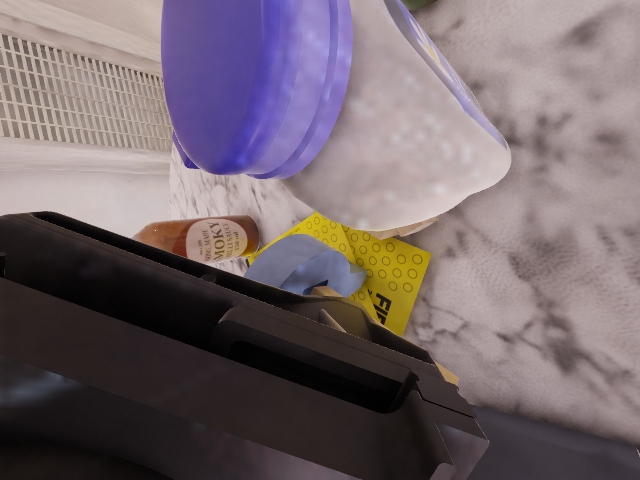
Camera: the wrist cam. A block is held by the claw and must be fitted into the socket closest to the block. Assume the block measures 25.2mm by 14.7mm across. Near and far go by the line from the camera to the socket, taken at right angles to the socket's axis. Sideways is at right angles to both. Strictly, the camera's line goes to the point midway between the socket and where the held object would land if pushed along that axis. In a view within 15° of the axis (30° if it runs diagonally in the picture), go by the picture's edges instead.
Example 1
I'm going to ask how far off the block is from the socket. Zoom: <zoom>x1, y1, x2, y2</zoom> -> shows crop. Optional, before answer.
<zoom>240, 250, 350, 360</zoom>
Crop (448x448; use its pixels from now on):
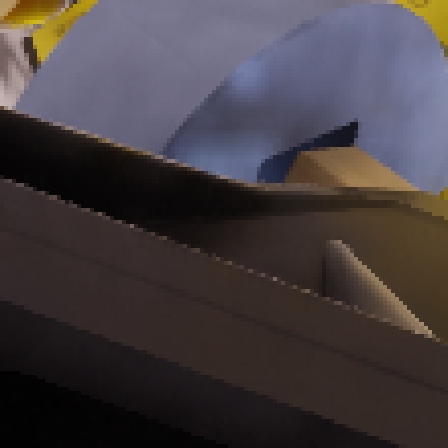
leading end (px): [290, 224]
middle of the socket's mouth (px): [293, 227]
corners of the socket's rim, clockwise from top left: [260, 161], [361, 118], [320, 281], [224, 337]
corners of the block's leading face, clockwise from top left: [297, 148], [355, 143], [283, 292], [221, 310]
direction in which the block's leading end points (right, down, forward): [-0.73, -0.43, 0.53]
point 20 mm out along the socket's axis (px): [396, 311]
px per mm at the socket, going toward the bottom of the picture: 7.1
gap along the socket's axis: 2.0 mm
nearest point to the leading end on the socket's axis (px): [302, 235]
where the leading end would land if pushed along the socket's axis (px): [280, 216]
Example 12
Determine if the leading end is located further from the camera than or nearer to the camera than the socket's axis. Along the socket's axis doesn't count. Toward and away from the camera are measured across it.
nearer
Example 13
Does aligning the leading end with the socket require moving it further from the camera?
yes
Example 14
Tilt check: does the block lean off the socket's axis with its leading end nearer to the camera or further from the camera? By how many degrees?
4 degrees nearer
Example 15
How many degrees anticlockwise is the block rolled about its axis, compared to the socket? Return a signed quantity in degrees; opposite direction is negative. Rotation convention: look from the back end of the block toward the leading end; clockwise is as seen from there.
-19
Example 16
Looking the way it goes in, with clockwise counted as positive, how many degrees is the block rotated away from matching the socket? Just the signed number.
+19
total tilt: 4 degrees
